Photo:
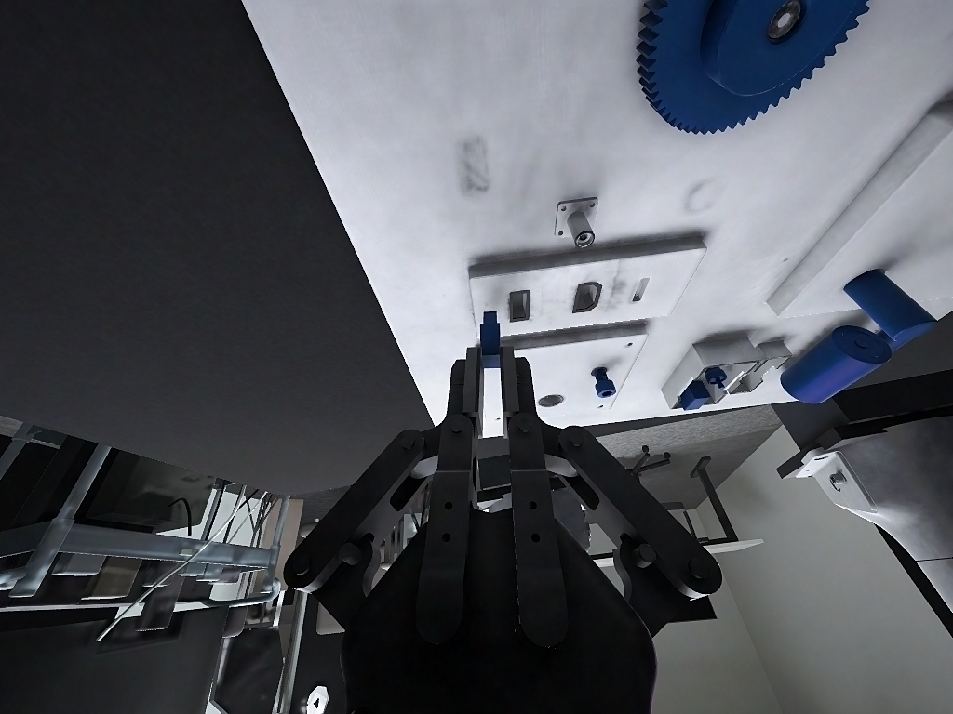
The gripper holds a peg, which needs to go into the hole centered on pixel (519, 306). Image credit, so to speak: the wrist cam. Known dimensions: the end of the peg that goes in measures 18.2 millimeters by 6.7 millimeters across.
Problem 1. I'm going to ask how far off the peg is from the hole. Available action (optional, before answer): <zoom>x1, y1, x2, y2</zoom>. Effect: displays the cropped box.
<zoom>420, 260, 540, 380</zoom>
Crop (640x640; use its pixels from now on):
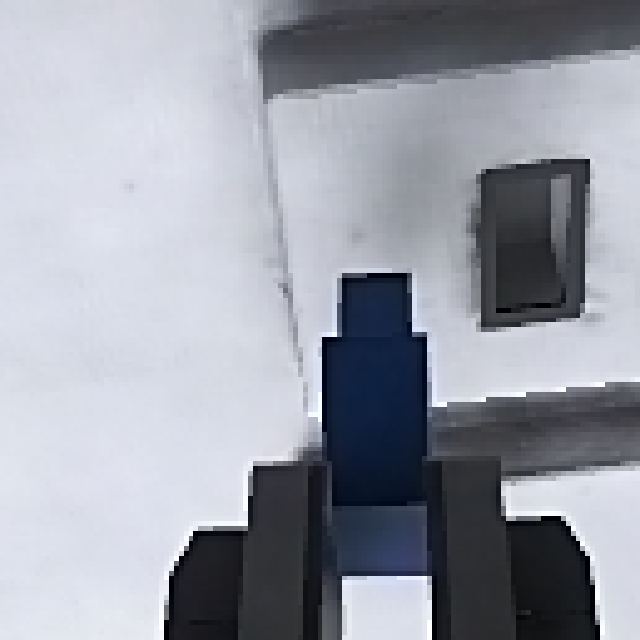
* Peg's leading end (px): [379, 343]
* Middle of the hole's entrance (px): [532, 246]
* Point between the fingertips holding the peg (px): [382, 585]
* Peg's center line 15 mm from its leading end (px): [380, 453]
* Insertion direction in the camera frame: [-0.09, -0.81, 0.58]
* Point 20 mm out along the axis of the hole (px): [565, 398]

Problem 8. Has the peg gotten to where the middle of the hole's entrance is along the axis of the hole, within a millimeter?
No
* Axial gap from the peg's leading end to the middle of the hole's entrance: 10.7 mm
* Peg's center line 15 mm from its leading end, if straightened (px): [398, 464]
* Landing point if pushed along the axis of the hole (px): [368, 263]
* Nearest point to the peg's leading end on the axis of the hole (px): [549, 326]

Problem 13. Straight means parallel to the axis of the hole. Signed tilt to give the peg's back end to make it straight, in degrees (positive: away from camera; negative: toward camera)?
+7°

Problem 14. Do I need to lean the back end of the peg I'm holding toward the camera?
No.
